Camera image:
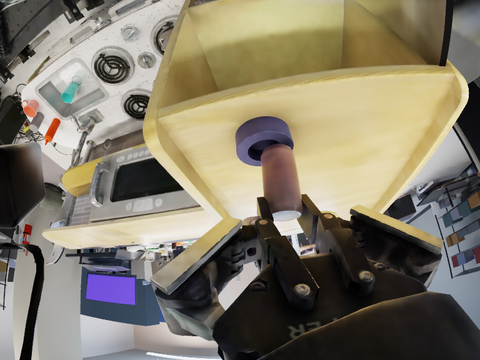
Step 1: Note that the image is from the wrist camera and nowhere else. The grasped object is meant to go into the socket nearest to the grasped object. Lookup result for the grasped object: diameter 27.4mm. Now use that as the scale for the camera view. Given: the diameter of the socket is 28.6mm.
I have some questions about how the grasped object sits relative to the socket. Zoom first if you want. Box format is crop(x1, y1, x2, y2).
crop(200, 120, 310, 230)
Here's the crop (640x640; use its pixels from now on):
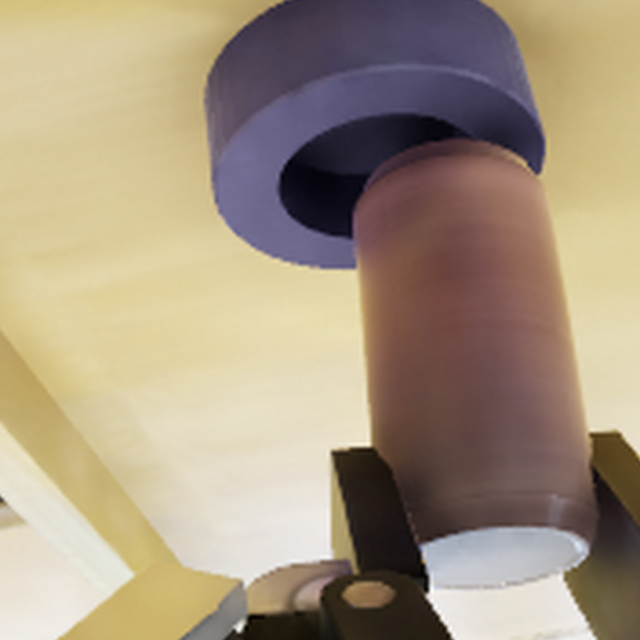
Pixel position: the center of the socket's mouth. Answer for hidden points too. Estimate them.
(381, 180)
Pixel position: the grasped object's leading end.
(448, 190)
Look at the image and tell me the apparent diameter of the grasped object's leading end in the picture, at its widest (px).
177 px
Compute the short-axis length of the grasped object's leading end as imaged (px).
100 px
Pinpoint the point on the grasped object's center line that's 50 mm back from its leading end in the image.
(489, 529)
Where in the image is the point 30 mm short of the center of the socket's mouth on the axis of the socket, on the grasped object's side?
(415, 371)
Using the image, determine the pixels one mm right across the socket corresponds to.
7.3
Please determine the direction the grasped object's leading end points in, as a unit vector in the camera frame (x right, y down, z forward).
[-0.02, -0.88, 0.48]
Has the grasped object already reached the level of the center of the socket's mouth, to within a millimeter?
yes
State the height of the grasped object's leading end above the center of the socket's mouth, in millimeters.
1.0 mm
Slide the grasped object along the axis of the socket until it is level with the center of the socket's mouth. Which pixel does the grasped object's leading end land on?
(447, 185)
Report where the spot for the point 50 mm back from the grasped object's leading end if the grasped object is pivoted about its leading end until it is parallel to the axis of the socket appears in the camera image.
(515, 524)
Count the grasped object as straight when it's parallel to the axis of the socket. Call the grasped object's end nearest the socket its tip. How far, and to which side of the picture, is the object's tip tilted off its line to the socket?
3.7° to the right
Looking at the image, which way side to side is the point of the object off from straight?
Right
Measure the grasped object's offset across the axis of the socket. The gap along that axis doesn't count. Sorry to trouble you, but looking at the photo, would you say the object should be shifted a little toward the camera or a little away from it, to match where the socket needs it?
toward
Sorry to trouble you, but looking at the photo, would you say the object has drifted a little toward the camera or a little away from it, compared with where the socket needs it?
away
